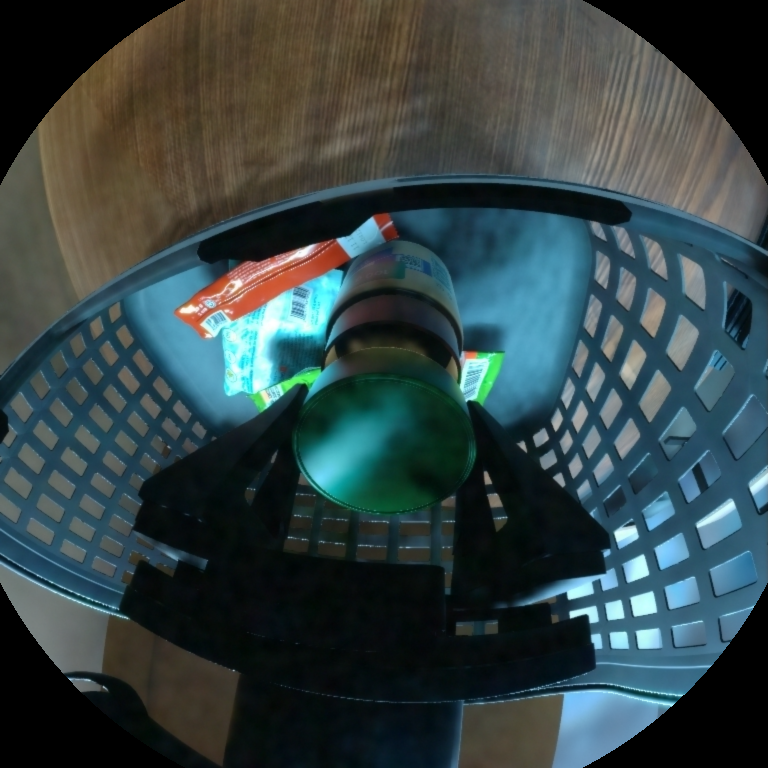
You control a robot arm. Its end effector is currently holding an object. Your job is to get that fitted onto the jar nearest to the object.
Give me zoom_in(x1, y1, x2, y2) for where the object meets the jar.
zoom_in(200, 250, 500, 550)
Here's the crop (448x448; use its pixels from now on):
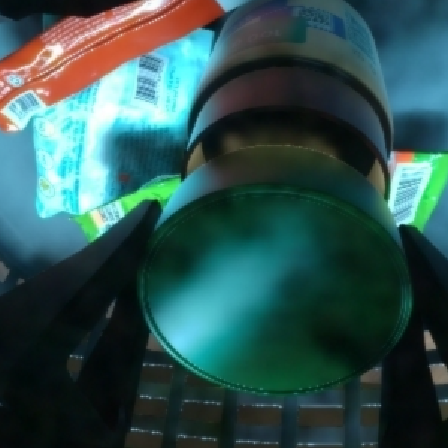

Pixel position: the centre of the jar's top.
(284, 194)

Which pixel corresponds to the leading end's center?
(277, 260)

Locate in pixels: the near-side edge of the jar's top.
(293, 105)

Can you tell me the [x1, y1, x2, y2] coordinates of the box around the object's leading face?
[158, 144, 399, 345]

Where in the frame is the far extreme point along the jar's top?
(278, 258)

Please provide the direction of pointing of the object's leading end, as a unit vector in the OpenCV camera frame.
[0.06, -0.46, 0.89]

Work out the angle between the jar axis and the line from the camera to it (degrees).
45

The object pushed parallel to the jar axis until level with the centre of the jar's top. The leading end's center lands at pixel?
(282, 216)

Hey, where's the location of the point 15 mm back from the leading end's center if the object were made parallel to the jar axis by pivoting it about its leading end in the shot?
(272, 308)

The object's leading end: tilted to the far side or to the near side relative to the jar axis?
Far side

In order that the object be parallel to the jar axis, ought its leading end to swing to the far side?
No

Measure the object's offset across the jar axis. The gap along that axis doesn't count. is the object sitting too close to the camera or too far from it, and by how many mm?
too far from the camera, 9.0 mm

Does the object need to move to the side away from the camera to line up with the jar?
No
